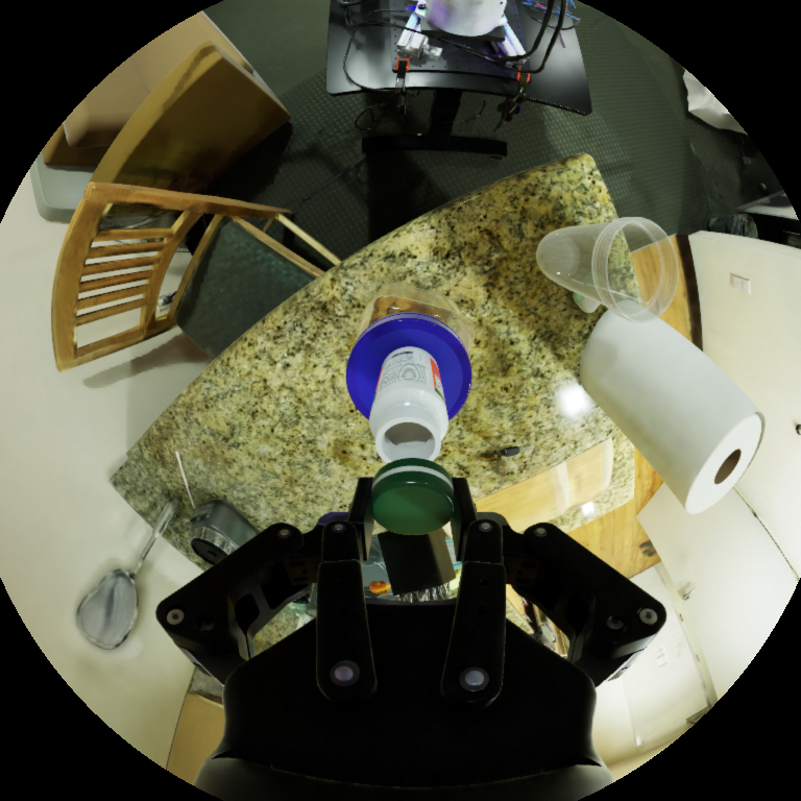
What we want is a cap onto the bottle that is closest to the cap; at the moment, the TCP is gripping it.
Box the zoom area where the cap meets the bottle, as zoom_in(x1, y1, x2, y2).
zoom_in(300, 350, 470, 520)
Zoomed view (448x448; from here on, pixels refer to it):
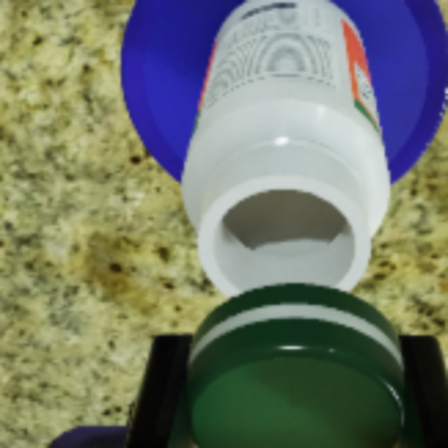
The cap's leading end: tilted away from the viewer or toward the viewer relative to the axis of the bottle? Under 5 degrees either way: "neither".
neither
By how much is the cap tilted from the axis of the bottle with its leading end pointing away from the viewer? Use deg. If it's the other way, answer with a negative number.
-1.5
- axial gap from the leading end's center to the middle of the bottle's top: 35.6 mm
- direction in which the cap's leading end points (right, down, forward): [0.05, -0.50, 0.87]
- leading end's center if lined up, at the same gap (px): (281, 365)
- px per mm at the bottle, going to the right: 4.6
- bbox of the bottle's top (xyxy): [198, 174, 371, 314]
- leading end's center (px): (296, 362)
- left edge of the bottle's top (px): (196, 247)
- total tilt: 1.7 degrees
